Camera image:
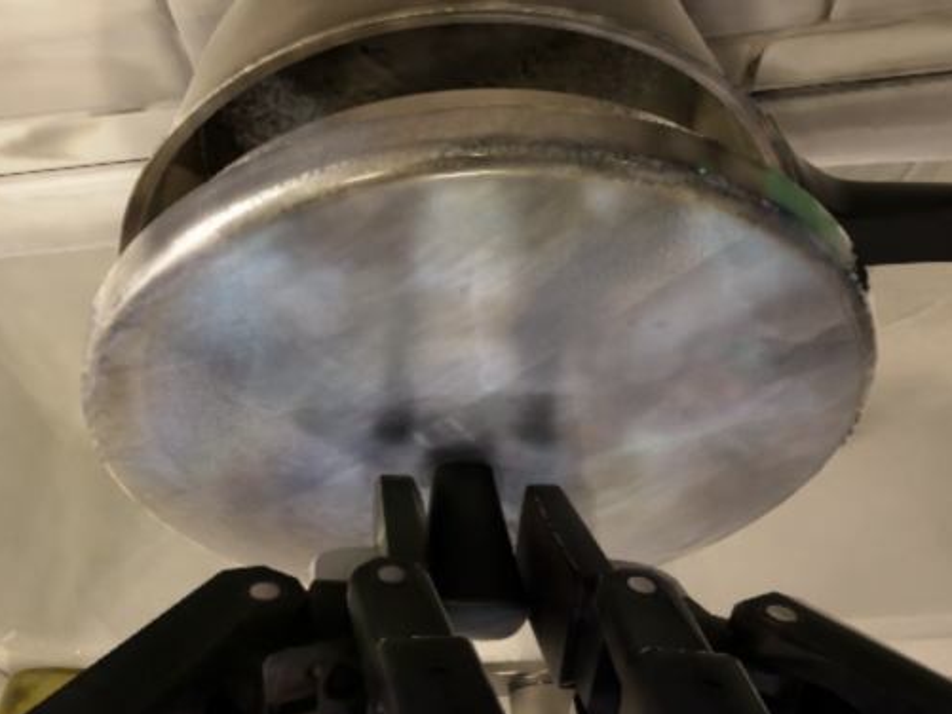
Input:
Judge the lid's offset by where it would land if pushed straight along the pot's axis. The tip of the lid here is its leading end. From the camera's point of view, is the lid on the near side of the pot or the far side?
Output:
The near side.
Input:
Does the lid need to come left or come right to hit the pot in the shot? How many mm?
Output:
Left, 1 mm
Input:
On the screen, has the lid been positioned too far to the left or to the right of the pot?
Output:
It has been positioned too far to the right.
